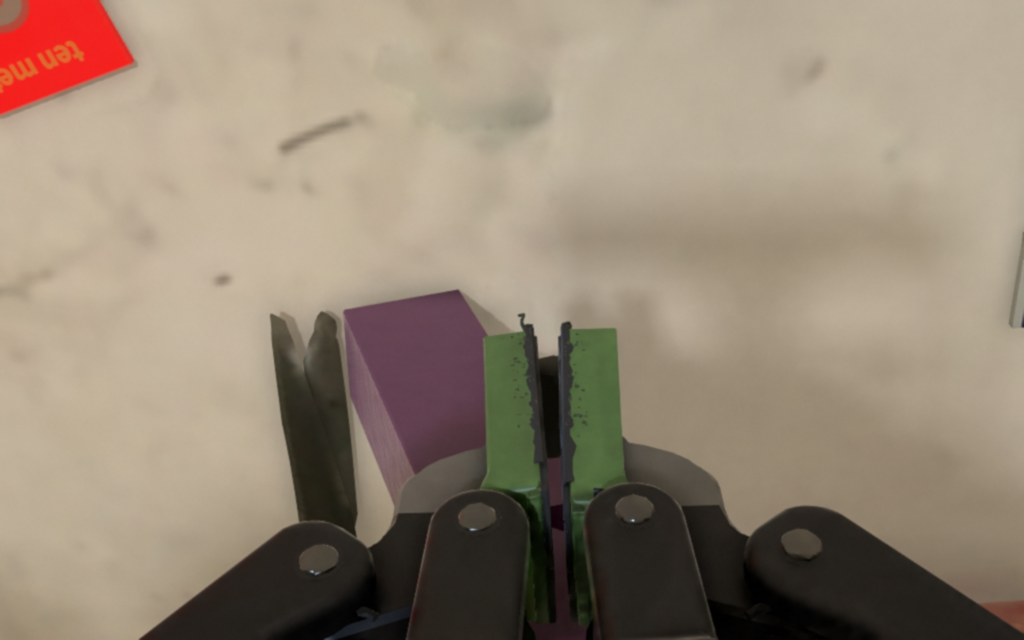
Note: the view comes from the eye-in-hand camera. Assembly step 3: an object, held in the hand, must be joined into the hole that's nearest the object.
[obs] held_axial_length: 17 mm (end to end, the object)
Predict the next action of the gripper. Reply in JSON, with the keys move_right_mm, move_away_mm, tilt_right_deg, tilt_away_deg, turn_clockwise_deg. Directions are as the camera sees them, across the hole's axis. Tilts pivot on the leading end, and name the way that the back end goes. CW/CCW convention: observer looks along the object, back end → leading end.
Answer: {"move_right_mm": 2.8, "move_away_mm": 1.8, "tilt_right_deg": 0, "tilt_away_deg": -7, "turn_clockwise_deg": 0}
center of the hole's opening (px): [563, 517]
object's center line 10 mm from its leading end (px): [552, 400]
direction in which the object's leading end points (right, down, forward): [-0.02, 0.90, 0.44]
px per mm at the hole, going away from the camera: 4.1
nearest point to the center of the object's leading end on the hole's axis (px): [567, 447]
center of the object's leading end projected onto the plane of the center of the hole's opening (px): [546, 523]
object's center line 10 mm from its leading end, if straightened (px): [552, 404]
